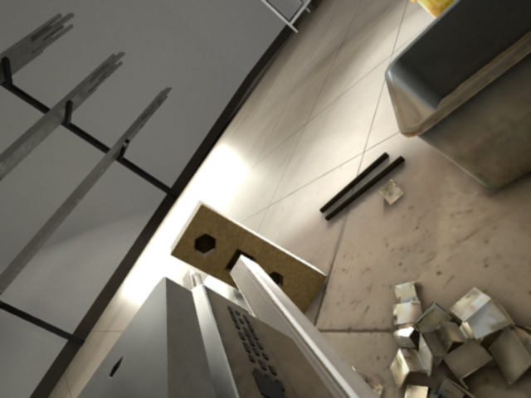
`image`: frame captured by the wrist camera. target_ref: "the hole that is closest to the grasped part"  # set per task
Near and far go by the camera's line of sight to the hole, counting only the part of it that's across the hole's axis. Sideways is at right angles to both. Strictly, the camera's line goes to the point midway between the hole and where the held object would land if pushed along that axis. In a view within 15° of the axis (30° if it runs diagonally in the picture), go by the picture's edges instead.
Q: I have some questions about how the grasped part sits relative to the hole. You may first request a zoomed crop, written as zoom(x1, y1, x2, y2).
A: zoom(190, 210, 290, 310)
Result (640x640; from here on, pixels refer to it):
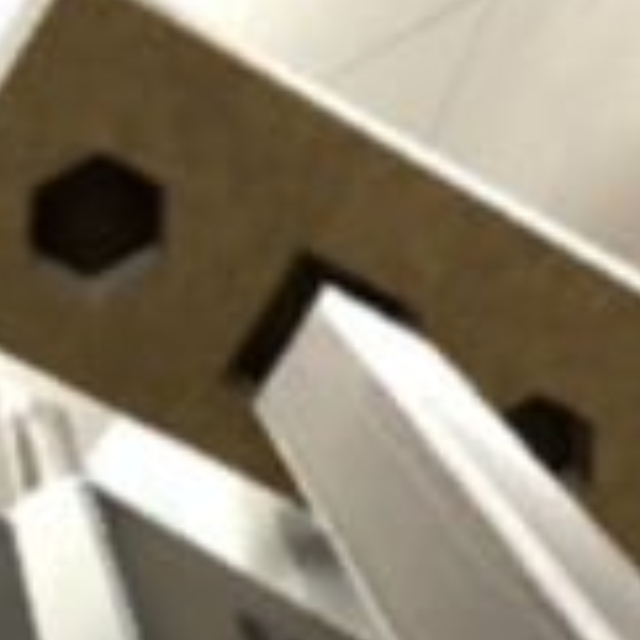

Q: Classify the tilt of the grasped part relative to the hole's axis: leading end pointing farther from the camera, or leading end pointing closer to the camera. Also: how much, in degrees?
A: Farther, 1.1°

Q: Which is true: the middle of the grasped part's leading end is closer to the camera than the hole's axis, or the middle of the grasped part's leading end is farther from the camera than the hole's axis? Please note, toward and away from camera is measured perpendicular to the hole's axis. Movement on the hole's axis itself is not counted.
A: Closer

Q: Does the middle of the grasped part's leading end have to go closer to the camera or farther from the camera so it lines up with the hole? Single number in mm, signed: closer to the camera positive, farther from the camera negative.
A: -5.8

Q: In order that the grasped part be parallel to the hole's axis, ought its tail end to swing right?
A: No

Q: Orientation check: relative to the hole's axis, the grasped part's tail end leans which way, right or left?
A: Right
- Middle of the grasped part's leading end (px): (344, 376)
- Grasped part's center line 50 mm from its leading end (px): (417, 474)
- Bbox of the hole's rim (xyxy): [218, 246, 426, 448]
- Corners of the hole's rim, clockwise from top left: (301, 246), (426, 315), (345, 448), (218, 381)
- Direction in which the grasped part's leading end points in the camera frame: [-0.27, -0.09, 0.96]
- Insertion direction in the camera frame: [-0.26, -0.12, 0.96]

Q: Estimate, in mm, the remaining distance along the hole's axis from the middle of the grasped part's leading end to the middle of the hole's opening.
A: Hard to tell from this far: about 21 to 63 mm. A closer look would help.
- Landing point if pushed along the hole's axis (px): (310, 321)
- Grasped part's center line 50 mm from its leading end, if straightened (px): (411, 485)
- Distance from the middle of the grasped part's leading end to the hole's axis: 5.8 mm
